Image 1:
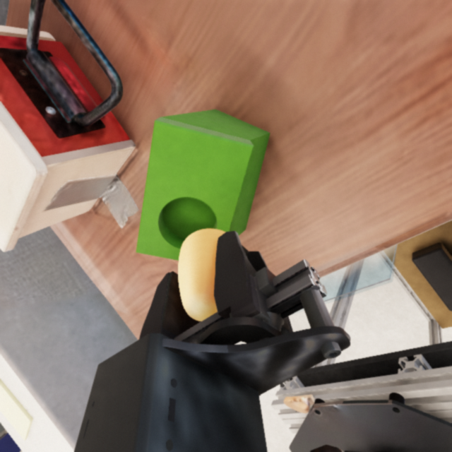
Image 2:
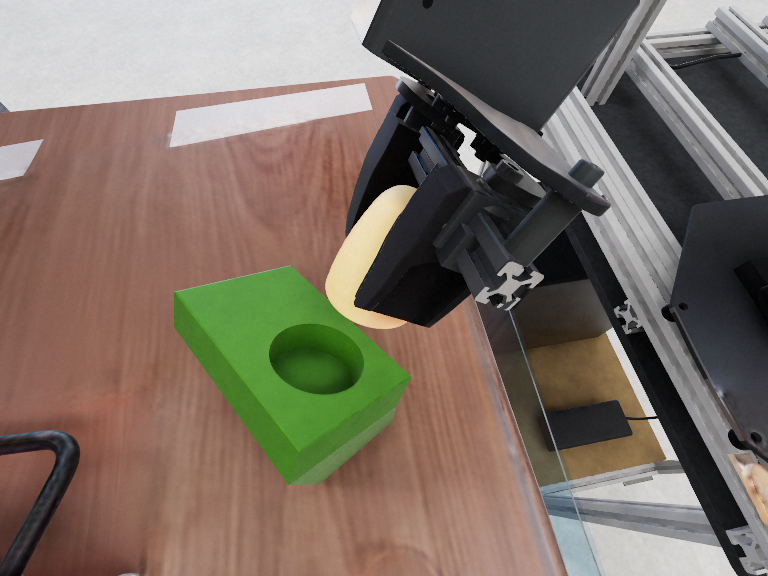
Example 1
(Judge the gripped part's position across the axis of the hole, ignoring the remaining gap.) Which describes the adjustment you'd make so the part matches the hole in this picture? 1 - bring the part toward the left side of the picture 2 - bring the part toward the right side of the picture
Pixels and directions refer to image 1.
1
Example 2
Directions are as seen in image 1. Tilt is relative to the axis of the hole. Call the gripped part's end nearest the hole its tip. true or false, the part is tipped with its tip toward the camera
true
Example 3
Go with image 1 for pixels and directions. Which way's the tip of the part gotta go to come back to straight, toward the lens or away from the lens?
Away
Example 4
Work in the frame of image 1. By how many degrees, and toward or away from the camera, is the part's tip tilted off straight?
4 degrees, toward the camera.
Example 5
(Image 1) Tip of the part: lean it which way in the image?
Left
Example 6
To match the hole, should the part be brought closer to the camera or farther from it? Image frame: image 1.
Closer
